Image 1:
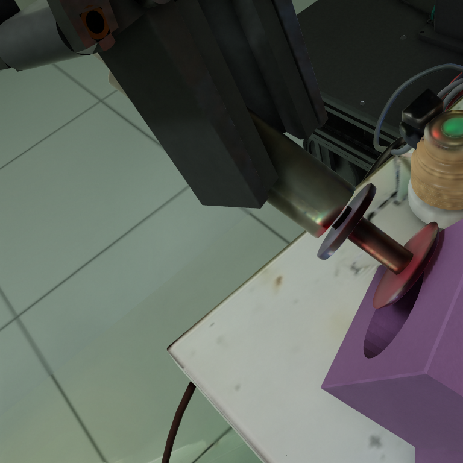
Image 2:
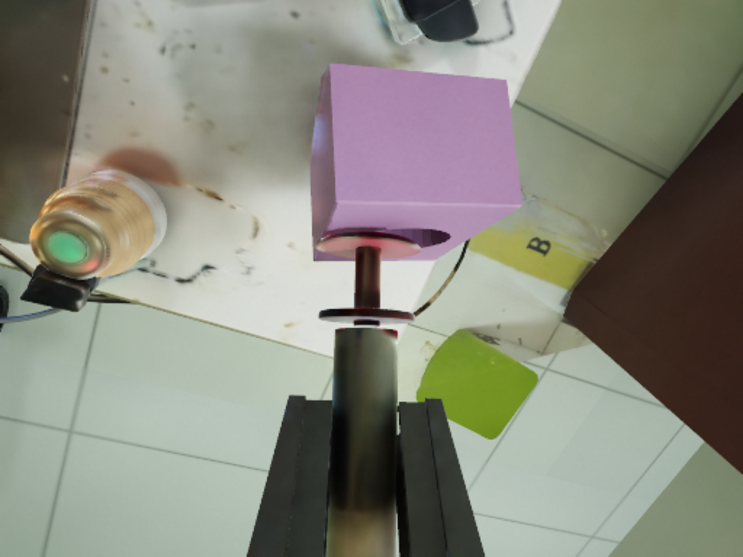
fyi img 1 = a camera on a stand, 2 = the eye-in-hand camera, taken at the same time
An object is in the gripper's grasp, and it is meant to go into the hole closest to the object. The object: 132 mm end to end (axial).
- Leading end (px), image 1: (410, 268)
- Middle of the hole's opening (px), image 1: (392, 308)
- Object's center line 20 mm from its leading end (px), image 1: (357, 229)
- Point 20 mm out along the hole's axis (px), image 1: (337, 274)
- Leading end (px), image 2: (368, 242)
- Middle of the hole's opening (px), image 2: (399, 240)
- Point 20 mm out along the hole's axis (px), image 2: (404, 298)
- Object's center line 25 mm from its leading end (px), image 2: (366, 319)
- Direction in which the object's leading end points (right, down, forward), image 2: [0.02, -0.98, 0.20]
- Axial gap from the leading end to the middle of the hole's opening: 2.0 mm
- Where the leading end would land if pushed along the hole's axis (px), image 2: (368, 236)
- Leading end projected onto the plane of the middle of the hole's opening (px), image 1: (416, 272)

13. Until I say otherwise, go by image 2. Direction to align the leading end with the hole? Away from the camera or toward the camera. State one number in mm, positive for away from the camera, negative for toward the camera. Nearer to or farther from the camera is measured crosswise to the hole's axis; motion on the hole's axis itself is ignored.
+8.2

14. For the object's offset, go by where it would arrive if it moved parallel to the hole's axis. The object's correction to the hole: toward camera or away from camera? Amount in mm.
Away from camera, 8.2 mm.

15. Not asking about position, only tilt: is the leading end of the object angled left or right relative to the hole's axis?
Right

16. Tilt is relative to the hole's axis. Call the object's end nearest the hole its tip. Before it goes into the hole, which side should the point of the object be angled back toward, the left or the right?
It should be angled back toward the left.

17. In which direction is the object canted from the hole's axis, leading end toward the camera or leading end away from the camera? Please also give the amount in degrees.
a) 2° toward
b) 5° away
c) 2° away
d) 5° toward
c

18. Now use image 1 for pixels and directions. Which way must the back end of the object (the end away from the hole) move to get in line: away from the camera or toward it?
Toward it

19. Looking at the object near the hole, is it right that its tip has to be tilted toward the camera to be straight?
No
